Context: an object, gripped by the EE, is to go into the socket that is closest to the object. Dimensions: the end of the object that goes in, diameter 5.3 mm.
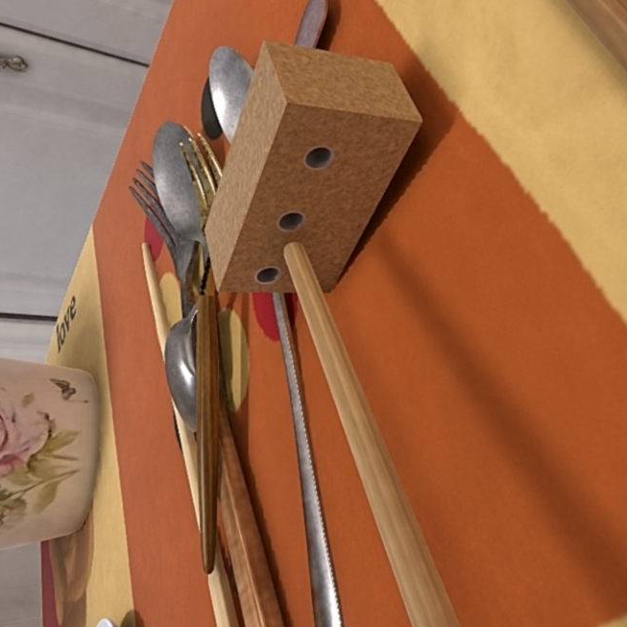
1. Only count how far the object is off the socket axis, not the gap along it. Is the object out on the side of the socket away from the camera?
Yes
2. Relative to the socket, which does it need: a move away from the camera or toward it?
toward
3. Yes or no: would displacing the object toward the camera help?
Yes
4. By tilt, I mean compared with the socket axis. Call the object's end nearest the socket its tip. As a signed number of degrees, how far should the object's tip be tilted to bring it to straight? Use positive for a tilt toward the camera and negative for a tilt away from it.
+11°
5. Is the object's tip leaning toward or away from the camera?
It's leaning away from the camera.
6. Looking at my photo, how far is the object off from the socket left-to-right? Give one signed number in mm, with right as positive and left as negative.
-1.6 mm
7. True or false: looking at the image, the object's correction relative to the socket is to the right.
True
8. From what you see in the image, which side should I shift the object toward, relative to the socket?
The right
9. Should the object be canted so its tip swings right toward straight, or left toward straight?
Right
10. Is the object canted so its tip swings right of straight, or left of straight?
Left
